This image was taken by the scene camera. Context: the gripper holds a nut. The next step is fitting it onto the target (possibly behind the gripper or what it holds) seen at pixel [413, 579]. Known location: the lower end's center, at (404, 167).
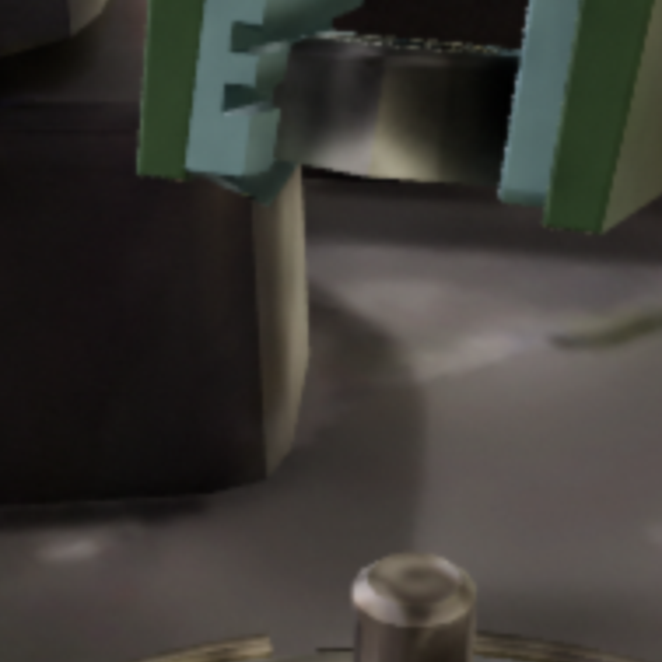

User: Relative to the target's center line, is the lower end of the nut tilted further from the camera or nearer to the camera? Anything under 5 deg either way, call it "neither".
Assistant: Nearer
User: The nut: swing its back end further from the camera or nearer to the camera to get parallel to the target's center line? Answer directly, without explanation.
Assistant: Nearer
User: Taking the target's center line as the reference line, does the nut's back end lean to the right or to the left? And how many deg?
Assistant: Right, 7.8 deg
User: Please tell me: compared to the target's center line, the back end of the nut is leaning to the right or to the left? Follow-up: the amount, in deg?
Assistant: Right, 7.8 deg
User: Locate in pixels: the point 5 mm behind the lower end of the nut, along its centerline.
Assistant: (416, 94)
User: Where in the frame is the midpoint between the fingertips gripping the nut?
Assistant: (405, 169)
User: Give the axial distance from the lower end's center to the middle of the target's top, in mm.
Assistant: 35.5 mm
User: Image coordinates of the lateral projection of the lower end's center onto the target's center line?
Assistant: (421, 169)
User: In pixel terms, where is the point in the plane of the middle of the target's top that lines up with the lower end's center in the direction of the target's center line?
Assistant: (398, 576)
